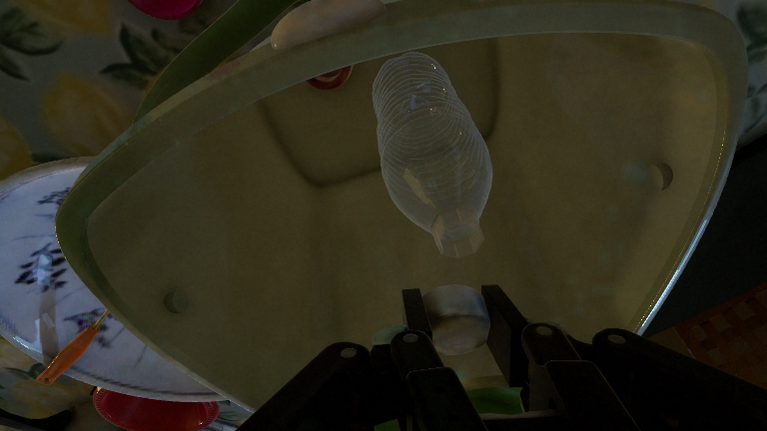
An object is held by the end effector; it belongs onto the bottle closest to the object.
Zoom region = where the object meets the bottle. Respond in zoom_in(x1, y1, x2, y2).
zoom_in(350, 190, 540, 380)
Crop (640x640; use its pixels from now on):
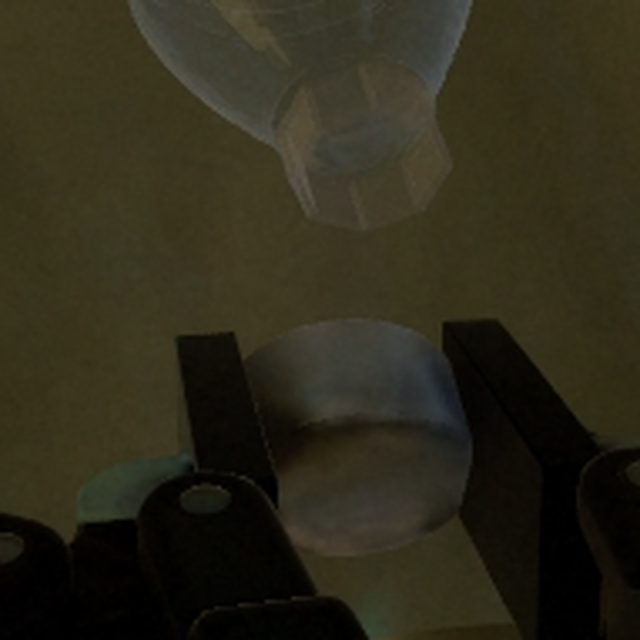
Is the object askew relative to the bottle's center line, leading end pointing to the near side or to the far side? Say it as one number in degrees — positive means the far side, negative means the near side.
-1.2
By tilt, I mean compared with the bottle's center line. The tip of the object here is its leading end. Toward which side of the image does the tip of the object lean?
Right
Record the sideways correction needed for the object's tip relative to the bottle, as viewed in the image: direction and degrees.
Left, 2.1°
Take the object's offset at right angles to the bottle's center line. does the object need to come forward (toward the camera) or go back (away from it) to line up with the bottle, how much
forward, 2 mm
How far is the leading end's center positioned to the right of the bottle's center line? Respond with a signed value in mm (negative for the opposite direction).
-12
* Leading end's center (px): x=337, y=391
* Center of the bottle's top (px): x=370, y=172
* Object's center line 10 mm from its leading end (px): x=351, y=461
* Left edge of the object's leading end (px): x=224, y=417
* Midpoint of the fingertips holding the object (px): x=337, y=400
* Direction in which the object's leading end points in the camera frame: [-0.04, -0.63, 0.78]
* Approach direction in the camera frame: [-0.07, -0.61, 0.79]
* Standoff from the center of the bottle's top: 34 mm
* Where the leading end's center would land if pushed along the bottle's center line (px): x=290, y=203
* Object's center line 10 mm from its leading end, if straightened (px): x=354, y=459
